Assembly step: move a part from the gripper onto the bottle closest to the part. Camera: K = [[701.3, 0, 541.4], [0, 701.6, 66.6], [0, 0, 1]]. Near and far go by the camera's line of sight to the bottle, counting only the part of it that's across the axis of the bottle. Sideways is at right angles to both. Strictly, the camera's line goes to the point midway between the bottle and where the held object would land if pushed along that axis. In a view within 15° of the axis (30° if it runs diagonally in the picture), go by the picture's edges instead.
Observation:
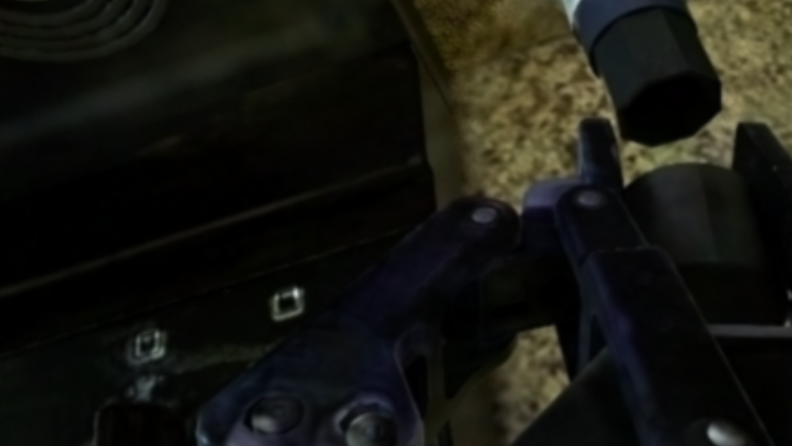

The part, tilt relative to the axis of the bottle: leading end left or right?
right
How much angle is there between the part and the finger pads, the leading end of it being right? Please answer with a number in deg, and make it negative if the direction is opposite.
+1
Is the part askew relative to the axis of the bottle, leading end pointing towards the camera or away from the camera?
away
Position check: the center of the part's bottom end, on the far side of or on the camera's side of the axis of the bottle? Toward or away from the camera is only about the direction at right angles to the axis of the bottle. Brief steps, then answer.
Leading end at [685, 216], bottle at [669, 111]
Gap along the axis ≈ 23.7 mm
Pushed straight on, it lands at [652, 132]
Its miss has a component of 13.6 px away from the camera
Scale that way ≈ 2.54 px/mm
Offset = 13.6 / 2.54 = 5.4 mm
Answer: far side
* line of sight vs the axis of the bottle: 53°
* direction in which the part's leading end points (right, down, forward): [0.03, -0.58, 0.82]
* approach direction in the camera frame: [-0.19, -0.70, 0.69]
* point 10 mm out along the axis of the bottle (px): [683, 144]
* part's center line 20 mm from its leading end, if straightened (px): [718, 302]
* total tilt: 16°
